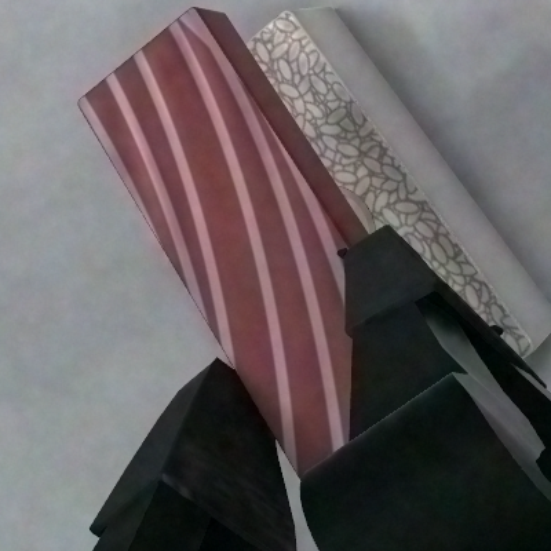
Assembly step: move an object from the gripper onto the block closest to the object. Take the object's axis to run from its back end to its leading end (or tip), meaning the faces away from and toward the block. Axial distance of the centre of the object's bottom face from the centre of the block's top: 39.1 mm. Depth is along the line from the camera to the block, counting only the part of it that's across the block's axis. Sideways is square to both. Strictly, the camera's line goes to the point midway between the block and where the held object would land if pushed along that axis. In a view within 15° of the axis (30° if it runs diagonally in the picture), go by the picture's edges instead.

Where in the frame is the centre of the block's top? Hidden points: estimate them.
(329, 232)
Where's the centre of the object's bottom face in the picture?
(295, 264)
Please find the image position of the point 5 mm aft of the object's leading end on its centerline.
(280, 266)
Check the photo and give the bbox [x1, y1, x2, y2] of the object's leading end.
[108, 6, 516, 548]
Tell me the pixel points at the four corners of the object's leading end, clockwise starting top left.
(108, 104), (222, 6), (516, 453), (376, 548)
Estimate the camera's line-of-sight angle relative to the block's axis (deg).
23
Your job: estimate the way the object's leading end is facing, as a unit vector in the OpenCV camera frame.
[0.45, 0.10, 0.89]
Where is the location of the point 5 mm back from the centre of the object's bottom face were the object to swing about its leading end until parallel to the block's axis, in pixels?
(282, 271)
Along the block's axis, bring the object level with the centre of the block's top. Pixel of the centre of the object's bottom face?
(382, 219)
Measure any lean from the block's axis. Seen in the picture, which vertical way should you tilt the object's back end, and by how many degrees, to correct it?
Down, 9°
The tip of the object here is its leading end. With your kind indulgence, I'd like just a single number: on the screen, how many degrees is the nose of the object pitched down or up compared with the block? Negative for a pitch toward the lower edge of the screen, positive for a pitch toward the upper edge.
-9°
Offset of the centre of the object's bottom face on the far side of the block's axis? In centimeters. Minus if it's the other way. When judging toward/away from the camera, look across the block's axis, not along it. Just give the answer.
-1.0
